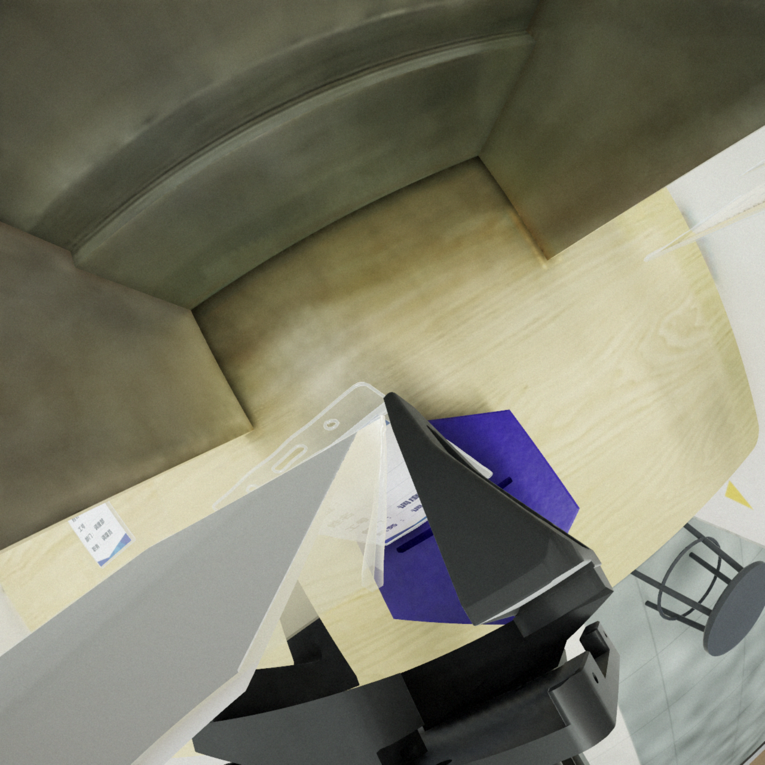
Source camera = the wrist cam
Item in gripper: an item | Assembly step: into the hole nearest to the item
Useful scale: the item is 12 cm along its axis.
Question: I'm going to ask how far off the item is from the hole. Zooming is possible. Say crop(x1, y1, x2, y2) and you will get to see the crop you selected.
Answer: crop(160, 360, 560, 760)
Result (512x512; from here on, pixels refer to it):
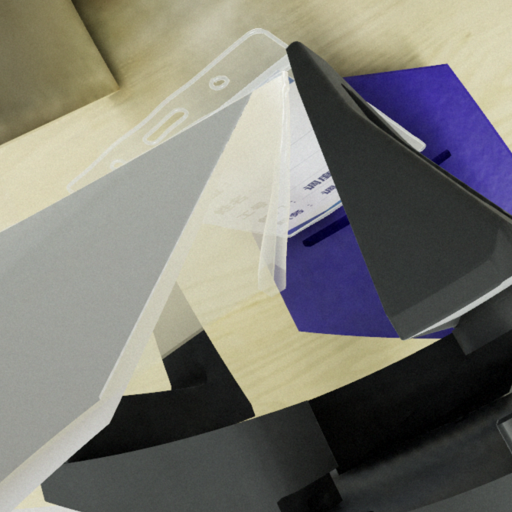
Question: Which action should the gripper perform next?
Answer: Swing the item's rear end 8° nearer to the camera, pivoting on its leading end. Move the item 7.1 mm nearer to the camera. Then push it straight in.
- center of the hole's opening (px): [375, 202]
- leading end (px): [355, 195]
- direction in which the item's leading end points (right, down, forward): [0.54, 0.42, 0.73]
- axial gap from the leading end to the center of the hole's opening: 8.2 mm
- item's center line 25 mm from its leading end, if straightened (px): [335, 190]
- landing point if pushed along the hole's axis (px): [361, 197]
